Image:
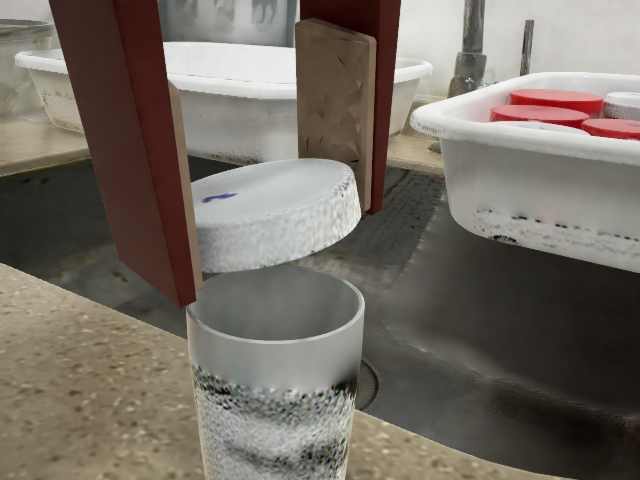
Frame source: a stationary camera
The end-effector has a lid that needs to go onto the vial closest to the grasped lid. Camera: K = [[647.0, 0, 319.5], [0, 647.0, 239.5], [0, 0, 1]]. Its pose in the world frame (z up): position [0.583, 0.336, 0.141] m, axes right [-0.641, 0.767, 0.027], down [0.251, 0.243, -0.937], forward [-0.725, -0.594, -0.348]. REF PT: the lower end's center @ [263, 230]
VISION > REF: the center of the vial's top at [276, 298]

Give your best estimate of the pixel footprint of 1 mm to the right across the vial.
4.6
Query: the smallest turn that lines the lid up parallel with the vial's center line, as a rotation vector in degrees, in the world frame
[-8, -8, 0]
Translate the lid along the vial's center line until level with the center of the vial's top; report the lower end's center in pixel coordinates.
[263, 292]
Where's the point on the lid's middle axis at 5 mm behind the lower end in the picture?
[258, 208]
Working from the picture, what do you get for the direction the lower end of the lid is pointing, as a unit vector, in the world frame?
[-0.14, 0.15, -0.98]
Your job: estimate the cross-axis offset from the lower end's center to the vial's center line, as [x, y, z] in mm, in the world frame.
[0.3, 4.2, 0.0]
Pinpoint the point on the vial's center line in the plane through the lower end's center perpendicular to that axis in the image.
[276, 235]
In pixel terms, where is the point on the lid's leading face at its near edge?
[262, 268]
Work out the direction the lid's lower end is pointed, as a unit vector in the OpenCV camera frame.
[0.17, 0.92, 0.35]
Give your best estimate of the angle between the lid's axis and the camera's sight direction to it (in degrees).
71°
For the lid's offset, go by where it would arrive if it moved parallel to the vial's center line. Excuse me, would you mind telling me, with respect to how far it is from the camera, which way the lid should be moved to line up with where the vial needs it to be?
Nearer the camera
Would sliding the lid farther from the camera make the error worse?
Yes
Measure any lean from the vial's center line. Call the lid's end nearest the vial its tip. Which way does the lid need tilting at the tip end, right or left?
Left
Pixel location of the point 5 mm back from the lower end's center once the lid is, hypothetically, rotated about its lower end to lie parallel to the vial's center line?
[263, 208]
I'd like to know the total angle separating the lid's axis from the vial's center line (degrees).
12°
